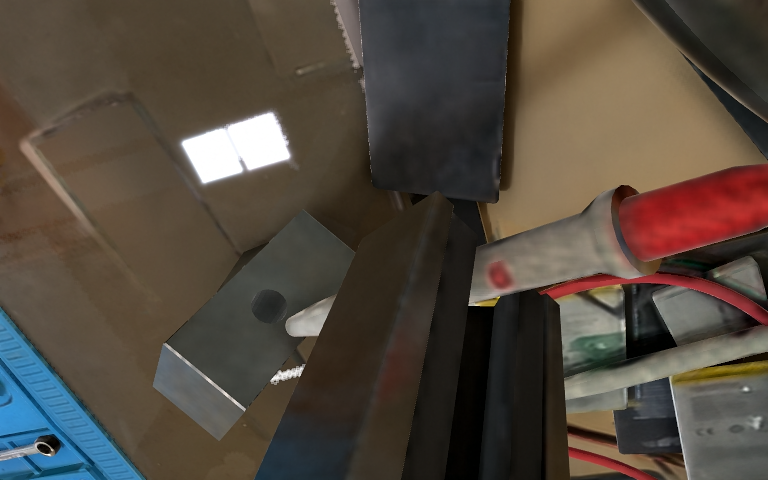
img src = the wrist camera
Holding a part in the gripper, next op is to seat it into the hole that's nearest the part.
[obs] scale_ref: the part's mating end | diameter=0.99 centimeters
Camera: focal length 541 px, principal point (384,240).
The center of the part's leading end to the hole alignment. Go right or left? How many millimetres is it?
left, 8 mm

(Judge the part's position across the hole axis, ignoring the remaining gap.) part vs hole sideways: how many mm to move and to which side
8 mm, left

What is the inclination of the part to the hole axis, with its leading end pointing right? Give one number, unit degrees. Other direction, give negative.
-14.2

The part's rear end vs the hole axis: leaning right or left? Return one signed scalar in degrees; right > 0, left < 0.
14.2

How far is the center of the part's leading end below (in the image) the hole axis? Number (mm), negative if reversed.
6

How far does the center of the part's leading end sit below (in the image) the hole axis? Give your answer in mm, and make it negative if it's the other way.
6

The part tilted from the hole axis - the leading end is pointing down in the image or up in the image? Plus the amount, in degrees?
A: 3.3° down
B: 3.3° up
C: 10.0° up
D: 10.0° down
C

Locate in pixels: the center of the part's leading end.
(294,326)

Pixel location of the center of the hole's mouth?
(269,306)

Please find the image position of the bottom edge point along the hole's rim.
(267,323)

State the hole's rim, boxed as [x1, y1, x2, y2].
[251, 289, 287, 323]

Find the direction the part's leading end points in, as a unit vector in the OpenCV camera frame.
[-0.61, 0.26, 0.75]

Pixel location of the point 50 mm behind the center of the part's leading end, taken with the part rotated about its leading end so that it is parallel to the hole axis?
(355,247)

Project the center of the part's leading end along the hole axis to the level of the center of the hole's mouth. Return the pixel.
(292,329)

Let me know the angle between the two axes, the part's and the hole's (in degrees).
17.4°

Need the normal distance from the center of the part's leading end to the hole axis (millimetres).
10 mm
